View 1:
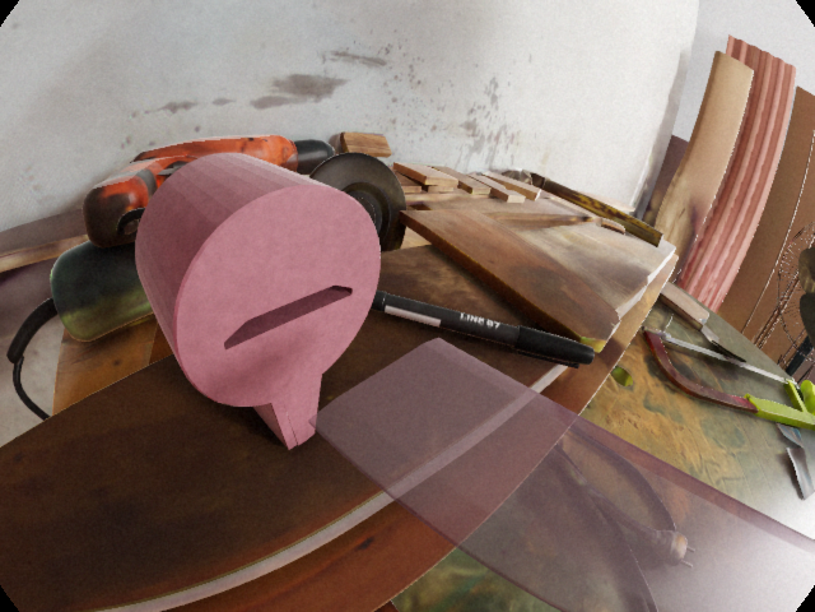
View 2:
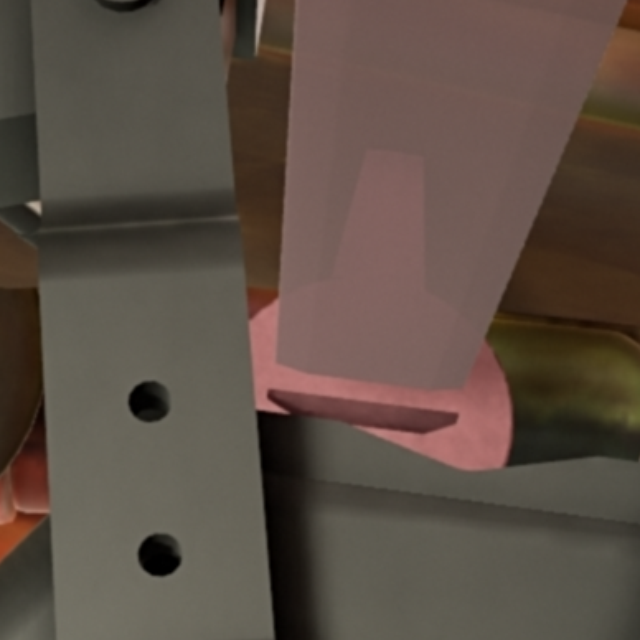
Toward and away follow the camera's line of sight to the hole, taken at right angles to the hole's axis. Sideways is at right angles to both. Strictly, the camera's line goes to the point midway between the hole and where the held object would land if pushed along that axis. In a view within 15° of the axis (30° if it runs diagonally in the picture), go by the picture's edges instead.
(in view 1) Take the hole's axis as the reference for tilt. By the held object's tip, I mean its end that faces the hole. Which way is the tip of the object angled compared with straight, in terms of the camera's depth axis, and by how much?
Away from the camera, 5°
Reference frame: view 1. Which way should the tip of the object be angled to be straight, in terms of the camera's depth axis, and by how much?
Toward the camera, 5°
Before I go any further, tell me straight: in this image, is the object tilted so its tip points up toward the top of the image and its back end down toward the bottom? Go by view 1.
No
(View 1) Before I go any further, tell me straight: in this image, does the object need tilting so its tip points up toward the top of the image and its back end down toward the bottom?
Yes
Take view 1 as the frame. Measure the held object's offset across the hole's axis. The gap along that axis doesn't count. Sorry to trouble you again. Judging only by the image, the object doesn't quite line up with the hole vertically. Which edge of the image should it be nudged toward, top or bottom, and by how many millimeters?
Bottom, 2.0 mm
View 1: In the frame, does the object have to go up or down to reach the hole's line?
It has to go down in the frame.
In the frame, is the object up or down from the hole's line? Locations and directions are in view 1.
It's up from the line in the frame.
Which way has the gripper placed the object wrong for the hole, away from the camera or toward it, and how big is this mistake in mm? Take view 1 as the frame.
Toward the camera, 2.8 mm.
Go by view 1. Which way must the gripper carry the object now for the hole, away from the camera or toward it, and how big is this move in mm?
Away from the camera, 2.8 mm.
